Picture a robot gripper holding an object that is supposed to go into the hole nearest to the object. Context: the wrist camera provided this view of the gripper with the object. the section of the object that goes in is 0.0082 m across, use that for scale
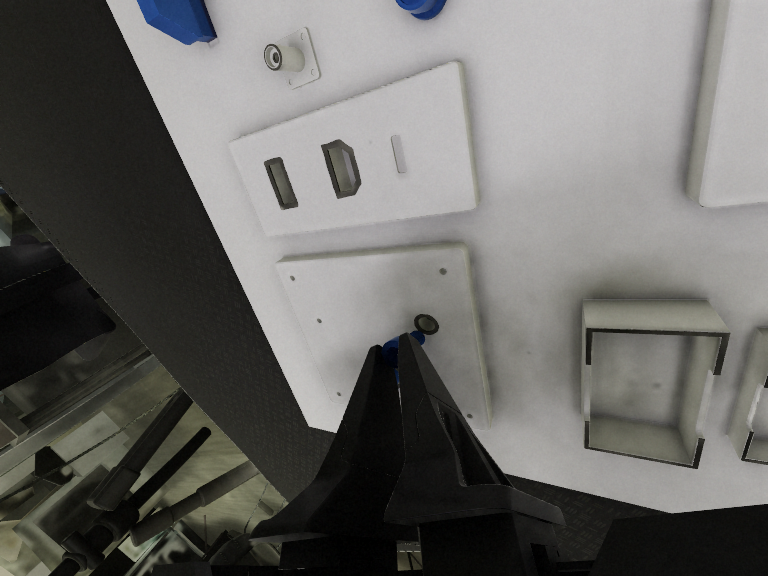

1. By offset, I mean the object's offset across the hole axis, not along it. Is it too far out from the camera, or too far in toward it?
Too far out from the camera, 8.9 mm.
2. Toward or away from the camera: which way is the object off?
Away from the camera
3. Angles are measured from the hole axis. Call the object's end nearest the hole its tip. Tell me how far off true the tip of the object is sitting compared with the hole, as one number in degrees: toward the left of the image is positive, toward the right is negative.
-11°
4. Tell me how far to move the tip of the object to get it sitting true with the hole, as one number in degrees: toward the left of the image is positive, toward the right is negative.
11°
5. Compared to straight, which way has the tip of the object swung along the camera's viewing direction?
Away from the camera
